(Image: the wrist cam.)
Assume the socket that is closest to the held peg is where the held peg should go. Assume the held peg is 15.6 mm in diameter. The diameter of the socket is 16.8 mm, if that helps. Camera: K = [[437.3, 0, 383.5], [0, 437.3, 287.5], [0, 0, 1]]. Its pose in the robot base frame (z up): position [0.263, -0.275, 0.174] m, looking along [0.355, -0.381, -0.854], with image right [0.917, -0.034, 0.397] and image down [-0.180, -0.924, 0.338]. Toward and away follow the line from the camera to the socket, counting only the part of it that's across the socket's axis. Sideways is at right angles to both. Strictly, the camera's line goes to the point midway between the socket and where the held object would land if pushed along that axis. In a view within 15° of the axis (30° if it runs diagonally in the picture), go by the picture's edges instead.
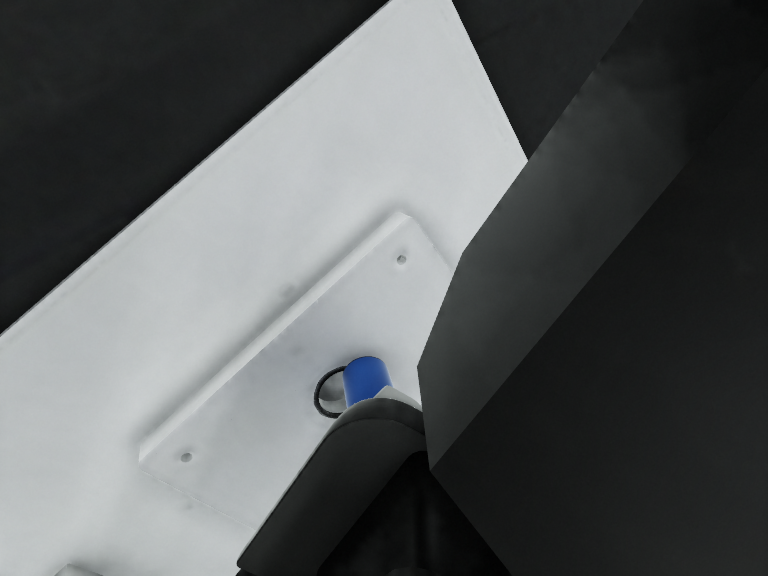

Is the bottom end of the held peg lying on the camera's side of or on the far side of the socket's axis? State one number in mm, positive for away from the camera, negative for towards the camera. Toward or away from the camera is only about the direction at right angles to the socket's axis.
-2.9
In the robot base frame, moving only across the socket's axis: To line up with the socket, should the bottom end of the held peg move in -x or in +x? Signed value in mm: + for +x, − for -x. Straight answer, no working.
-7.5
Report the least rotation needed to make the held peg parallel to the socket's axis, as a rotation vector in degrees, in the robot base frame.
[-4, 13, 0]
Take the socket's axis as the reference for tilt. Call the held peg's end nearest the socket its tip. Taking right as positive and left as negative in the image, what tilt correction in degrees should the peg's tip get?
-13°
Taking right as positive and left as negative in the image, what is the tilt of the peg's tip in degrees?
13°
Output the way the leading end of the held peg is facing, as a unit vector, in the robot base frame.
[0.22, 0.07, -0.97]
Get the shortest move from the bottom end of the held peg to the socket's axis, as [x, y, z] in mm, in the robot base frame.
[-7.5, -6.5, 0.0]
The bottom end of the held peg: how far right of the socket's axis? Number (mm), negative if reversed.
9.5
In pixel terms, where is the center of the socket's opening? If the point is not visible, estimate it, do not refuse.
(343, 392)
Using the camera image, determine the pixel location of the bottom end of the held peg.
(365, 374)
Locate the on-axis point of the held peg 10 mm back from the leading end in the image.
(369, 394)
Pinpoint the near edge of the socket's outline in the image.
(331, 375)
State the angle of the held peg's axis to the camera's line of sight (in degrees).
38°
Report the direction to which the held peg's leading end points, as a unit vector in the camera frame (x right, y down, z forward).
[-0.19, -0.44, 0.88]
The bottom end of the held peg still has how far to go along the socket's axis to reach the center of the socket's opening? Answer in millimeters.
2.4 mm
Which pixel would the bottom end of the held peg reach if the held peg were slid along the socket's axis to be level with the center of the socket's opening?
(362, 371)
